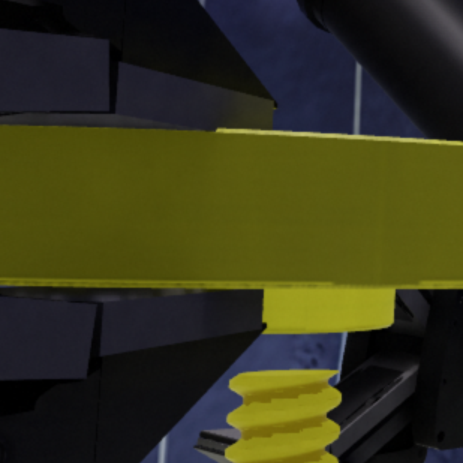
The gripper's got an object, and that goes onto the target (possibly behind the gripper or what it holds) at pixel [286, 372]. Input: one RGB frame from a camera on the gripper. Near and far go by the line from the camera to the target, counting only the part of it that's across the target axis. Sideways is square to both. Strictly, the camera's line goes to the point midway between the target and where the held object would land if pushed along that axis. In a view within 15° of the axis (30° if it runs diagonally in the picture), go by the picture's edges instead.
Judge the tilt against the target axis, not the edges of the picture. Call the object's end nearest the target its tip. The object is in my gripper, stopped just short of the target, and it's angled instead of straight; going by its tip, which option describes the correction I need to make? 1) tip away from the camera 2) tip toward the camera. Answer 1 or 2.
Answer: 2
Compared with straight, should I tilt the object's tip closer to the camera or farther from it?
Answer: Closer to the camera.
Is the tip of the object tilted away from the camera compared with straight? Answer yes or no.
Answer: yes
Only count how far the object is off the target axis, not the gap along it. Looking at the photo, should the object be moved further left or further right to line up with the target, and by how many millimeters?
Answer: Further left, 0.9 mm
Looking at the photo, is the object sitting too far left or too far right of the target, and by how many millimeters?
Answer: Too far right, 0.9 mm
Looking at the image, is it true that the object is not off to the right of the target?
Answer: No
